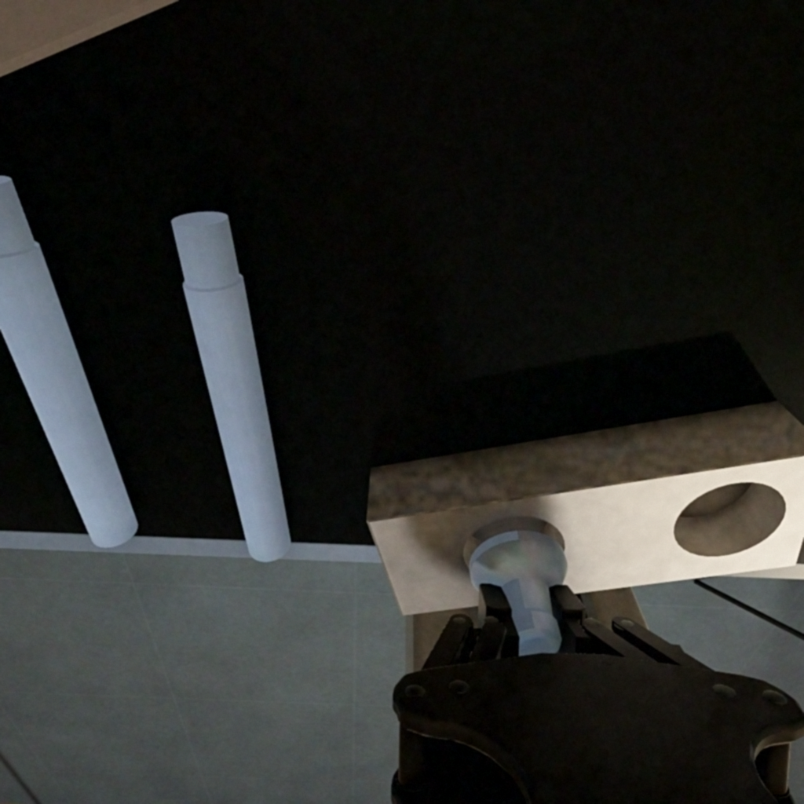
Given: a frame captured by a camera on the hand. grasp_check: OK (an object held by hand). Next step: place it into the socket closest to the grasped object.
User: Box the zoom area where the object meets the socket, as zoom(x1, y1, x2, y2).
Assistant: zoom(370, 450, 580, 660)
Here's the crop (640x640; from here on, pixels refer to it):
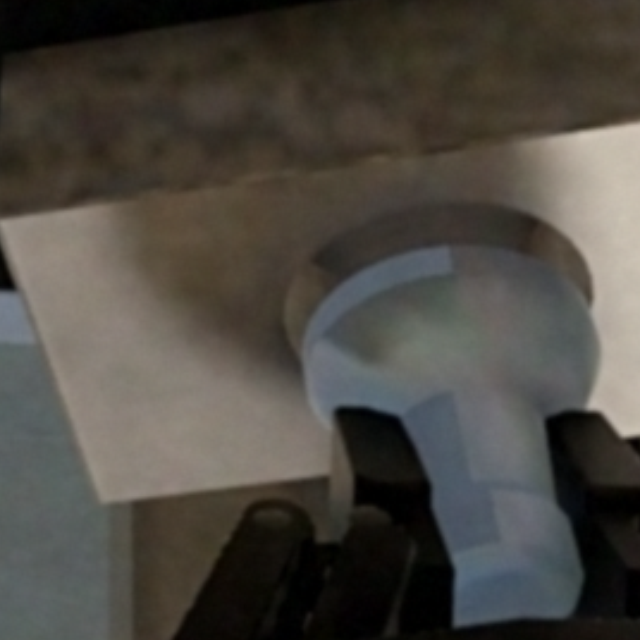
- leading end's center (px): (447, 346)
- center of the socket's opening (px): (438, 308)
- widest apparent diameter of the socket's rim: 311 px
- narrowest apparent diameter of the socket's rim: 203 px
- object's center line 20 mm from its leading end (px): (478, 491)
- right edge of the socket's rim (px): (593, 283)
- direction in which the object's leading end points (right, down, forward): [0.01, -0.55, 0.83]
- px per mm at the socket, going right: 8.3
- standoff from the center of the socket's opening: 0.0027 m
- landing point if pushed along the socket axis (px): (443, 328)

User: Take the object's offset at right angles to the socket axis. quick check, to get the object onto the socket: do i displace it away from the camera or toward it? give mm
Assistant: toward the camera, 3.8 mm

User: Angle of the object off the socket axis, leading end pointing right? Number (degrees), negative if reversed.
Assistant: -0.2
